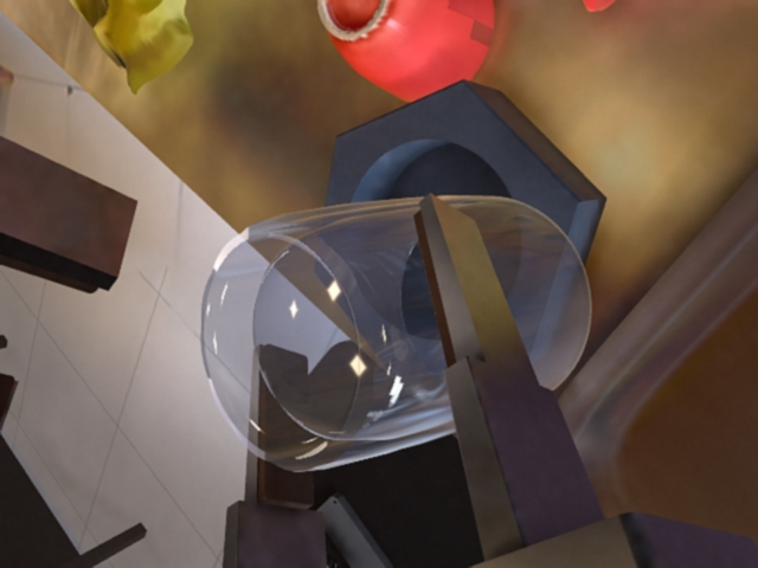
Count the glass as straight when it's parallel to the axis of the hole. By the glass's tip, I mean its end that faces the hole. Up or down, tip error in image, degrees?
Down 5°
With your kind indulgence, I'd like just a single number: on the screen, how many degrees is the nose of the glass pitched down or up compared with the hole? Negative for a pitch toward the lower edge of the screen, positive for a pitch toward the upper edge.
-5°
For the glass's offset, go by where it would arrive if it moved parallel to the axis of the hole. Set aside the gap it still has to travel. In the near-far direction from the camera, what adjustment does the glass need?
Move it farther from the camera.
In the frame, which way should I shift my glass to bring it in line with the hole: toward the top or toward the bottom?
top
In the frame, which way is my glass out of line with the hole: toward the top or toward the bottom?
bottom
